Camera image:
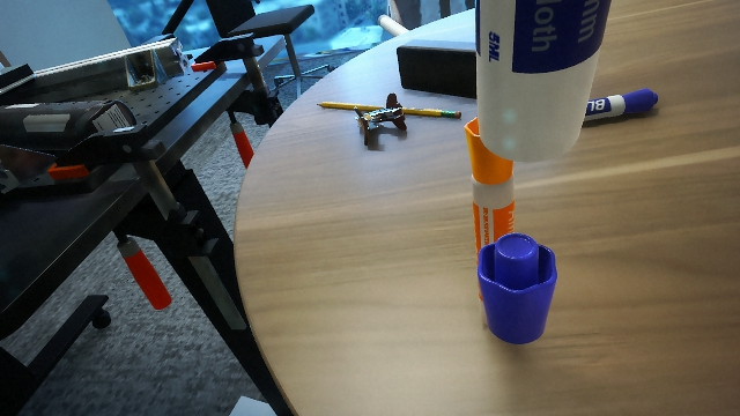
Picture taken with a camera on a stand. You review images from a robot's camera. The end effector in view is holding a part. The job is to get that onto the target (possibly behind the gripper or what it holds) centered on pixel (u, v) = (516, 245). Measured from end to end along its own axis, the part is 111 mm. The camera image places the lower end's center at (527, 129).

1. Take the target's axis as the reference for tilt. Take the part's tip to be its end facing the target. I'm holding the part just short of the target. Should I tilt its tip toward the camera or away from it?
Toward the camera.
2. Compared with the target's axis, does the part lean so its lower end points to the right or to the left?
left
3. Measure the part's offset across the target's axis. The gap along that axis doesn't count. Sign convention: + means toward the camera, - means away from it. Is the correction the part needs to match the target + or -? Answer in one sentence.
The correction is -.
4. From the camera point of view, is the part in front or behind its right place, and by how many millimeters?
In front, 5.7 mm
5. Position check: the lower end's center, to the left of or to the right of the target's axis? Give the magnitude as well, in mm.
1.8 mm right
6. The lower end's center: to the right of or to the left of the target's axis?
right
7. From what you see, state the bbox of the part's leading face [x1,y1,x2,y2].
[478, 99, 579, 163]
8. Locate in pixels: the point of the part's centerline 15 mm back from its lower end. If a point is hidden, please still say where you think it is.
(534, 54)
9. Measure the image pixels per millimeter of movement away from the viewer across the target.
2.9
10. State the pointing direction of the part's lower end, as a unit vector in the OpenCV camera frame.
[0.21, 0.62, 0.75]
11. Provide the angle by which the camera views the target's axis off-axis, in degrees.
47.0
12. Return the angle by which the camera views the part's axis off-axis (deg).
48.7
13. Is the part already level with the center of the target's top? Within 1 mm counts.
no
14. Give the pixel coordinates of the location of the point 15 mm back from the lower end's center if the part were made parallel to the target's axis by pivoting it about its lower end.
(529, 44)
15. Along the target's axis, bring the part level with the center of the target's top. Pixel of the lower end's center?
(523, 263)
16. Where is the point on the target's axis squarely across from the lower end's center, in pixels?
(517, 115)
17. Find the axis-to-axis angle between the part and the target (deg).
13.6
